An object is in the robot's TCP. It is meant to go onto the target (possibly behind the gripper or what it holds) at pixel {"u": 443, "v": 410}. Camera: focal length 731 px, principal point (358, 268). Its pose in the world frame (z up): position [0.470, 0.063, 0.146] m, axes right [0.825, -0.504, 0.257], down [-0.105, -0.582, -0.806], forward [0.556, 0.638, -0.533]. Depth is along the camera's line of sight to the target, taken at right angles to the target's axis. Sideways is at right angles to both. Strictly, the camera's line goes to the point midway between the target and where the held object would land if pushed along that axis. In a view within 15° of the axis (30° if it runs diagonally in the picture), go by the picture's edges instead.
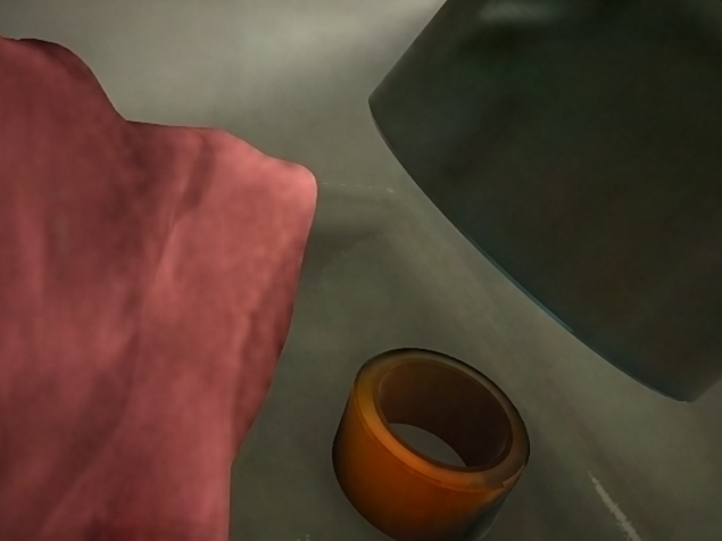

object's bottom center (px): (532, 237)
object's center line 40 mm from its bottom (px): (688, 81)
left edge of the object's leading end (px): (376, 93)
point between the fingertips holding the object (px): (552, 56)
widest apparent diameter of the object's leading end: 446 px
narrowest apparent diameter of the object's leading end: 76 px
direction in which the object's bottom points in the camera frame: [-0.63, 0.70, 0.35]
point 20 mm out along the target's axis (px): (471, 349)
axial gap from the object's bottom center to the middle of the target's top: 54.0 mm
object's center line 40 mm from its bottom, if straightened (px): (622, 45)
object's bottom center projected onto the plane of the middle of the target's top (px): (446, 424)
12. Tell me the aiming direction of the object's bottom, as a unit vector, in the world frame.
[-0.40, 0.13, -0.91]
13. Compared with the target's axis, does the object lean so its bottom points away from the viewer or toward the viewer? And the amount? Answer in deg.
toward, 15°
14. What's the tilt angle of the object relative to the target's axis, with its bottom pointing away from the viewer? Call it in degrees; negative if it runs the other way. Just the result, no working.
-15
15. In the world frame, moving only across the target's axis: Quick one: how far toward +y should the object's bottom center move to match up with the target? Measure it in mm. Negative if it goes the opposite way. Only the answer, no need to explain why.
3.9
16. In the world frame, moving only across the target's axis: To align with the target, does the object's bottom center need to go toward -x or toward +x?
+x
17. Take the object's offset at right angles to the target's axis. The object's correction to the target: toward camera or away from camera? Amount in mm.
Away from camera, 4.0 mm.
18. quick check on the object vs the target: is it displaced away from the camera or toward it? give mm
toward the camera, 4.0 mm
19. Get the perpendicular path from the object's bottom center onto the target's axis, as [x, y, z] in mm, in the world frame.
[2.1, 3.9, 0.0]
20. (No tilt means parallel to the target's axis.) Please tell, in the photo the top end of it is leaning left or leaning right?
right
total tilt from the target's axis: 25°
